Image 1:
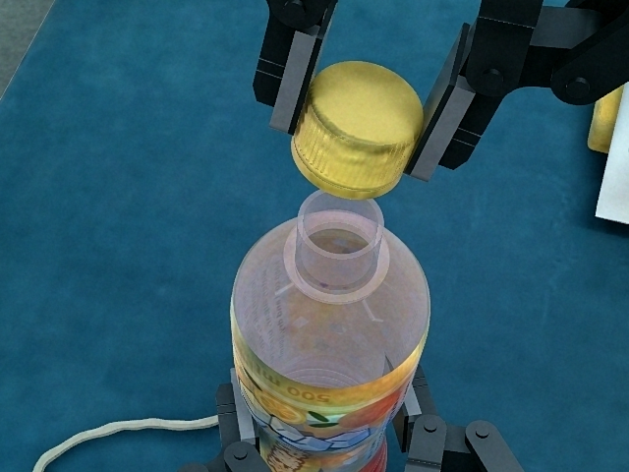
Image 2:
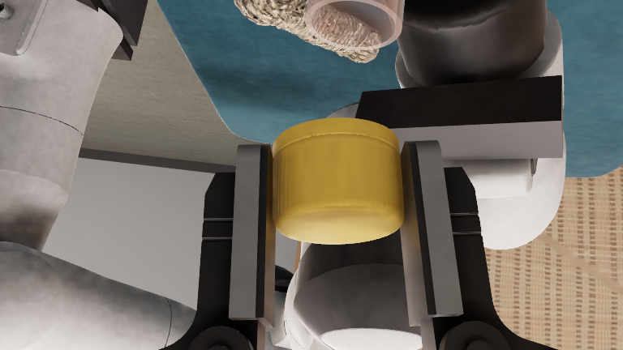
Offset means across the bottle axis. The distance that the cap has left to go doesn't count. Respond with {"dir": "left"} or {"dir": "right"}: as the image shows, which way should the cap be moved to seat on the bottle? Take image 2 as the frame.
{"dir": "right"}
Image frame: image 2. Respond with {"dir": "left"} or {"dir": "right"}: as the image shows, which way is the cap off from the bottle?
{"dir": "left"}
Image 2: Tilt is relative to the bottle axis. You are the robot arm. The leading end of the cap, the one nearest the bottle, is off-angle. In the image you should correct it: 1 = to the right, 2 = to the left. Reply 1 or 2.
1
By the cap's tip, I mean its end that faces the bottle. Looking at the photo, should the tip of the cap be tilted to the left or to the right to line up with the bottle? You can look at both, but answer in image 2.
To the right.
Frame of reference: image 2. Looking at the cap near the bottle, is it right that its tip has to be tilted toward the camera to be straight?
Yes
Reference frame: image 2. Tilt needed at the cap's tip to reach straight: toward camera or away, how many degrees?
Toward, 8°
